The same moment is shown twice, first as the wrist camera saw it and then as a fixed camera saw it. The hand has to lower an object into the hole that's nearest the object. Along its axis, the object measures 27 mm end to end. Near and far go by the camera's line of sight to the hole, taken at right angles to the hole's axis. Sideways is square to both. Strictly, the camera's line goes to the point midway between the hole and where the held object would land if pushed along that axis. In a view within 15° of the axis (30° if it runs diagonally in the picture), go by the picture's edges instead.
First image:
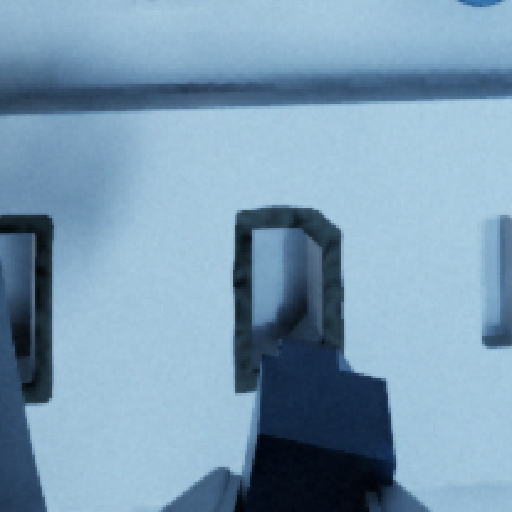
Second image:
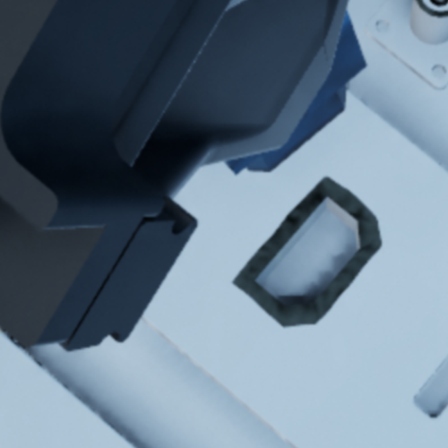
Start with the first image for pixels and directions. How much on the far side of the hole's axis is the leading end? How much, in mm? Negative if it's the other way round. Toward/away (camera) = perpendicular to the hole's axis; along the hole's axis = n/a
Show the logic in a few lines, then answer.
Leading end at [305, 426], hole at [288, 298]
Gap along the axis ≈ 48.5 mm
Pushed straight in, it lands at [226, 265]
Its miss has a component of 61.8 px toward the camera
Scale that way ≈ 7.63 px/mm
Offset = 61.8 / 7.63 = 8.1 mm
Final answer: -8.1
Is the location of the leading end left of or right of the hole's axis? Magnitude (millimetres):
5.1 mm left
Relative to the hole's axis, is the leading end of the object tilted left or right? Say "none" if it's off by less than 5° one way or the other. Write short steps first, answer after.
Leading end at [305, 426]
10 mm back along its center line: [305, 475]
If it were straight, that would be at [327, 471]
The difference has a component of 21.5 px left
At about 10.75 px/mm, that's 21.5 / 10.75 = 2.0 mm
Its back end leans asin(2.0 / 10) = 12° that way, so its leading end points right
Final answer: Right
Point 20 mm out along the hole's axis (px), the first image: [322, 358]
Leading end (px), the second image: [289, 120]
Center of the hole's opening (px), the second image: [313, 256]
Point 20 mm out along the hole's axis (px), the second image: [314, 231]
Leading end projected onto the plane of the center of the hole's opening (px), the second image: [292, 201]
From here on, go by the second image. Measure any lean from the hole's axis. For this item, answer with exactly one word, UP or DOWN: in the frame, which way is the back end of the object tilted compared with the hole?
UP
